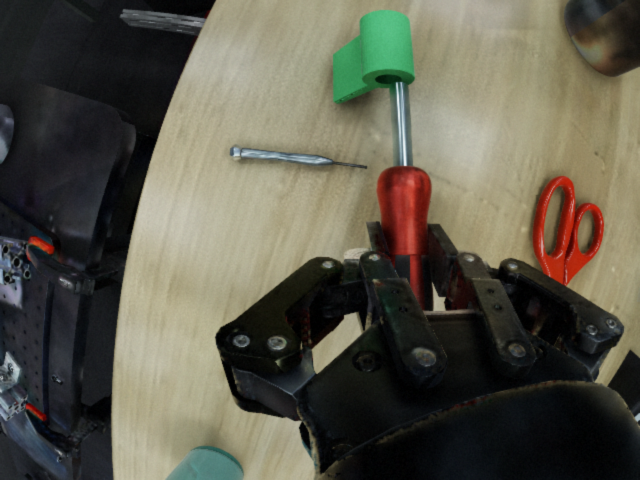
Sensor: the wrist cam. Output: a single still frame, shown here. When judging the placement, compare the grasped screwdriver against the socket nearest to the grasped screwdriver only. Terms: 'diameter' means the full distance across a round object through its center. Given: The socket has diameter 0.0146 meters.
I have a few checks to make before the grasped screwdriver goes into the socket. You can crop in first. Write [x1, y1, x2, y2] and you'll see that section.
[360, 60, 460, 160]
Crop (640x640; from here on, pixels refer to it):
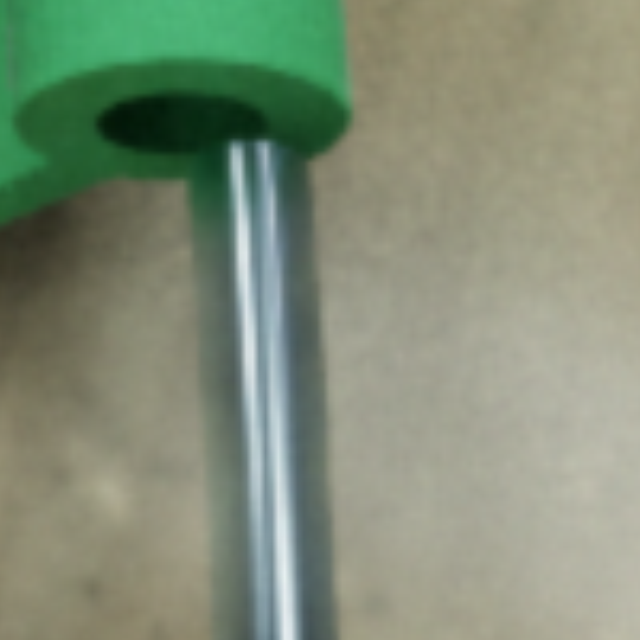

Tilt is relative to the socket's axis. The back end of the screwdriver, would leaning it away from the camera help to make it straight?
Yes

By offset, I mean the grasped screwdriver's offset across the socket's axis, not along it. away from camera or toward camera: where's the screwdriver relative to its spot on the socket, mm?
away from camera, 6.3 mm

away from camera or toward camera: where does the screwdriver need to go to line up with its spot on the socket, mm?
toward camera, 6.3 mm
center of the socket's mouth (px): (181,124)
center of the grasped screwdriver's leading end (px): (247,166)
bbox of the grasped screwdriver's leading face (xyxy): [186, 137, 309, 193]
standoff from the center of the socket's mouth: 1.6 mm
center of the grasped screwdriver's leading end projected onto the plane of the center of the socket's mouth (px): (247,149)
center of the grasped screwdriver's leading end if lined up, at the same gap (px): (182,141)
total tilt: 7°
